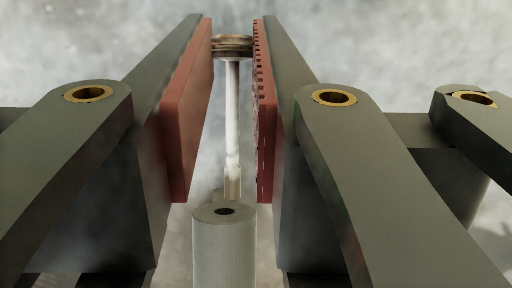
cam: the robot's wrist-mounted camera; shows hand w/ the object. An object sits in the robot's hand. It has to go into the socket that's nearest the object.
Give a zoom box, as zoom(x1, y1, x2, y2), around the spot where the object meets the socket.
zoom(180, 110, 330, 260)
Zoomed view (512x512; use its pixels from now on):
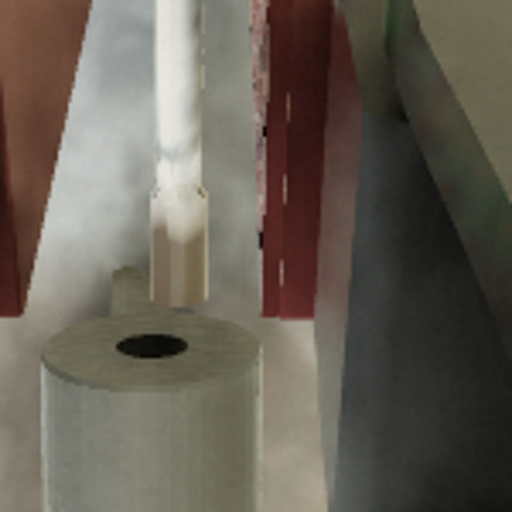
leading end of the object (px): x=179, y=298
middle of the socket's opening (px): x=152, y=346
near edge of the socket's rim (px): x=151, y=358
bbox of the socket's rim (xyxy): [115, 334, 188, 358]
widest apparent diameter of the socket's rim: 73 px
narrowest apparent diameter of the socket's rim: 24 px
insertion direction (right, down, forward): [-0.01, 0.99, 0.16]
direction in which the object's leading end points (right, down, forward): [-0.01, 0.99, 0.17]
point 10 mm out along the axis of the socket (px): x=152, y=254
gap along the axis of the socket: 0.6 cm
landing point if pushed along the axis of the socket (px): x=179, y=352

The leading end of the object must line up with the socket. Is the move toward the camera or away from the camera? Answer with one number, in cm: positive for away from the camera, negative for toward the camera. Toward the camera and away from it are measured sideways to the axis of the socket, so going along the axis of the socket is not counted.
0.2

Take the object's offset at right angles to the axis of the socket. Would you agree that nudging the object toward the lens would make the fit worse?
Yes

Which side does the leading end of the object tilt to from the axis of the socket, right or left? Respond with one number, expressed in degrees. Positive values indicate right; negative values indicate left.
0

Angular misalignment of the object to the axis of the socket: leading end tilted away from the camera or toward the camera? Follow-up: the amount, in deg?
away, 1°

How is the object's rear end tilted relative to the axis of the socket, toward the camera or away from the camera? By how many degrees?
toward, 1°
